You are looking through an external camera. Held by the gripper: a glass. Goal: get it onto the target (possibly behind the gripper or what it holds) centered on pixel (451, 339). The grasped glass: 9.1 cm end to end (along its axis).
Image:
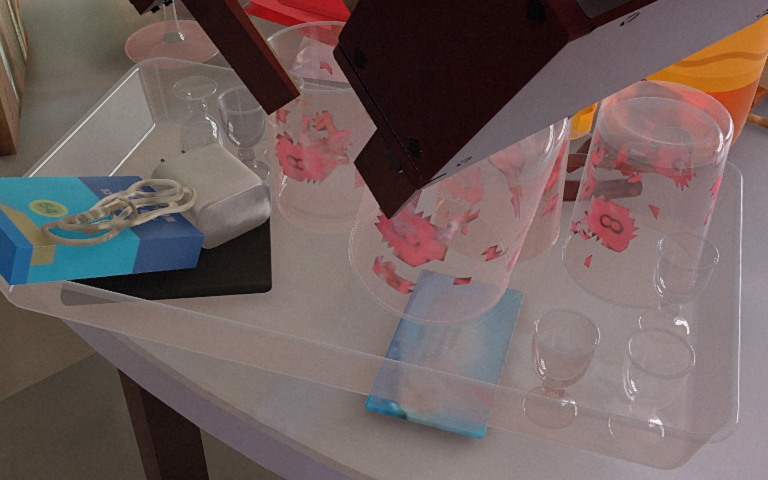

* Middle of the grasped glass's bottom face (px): (429, 256)
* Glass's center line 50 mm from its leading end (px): (457, 177)
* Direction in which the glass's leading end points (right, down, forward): [-0.17, 0.59, 0.79]
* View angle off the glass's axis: 37.9°

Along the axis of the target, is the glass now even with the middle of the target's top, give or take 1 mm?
No
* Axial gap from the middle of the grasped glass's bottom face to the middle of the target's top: 61 mm
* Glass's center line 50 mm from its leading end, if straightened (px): (436, 157)

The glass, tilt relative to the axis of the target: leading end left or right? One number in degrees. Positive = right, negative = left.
-9.8

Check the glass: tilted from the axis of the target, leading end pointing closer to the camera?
No

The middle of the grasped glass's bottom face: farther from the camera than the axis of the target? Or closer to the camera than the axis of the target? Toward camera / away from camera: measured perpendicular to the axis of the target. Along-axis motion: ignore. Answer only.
Closer

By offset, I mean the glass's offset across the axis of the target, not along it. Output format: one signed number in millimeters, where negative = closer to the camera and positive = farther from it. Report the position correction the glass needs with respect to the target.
11
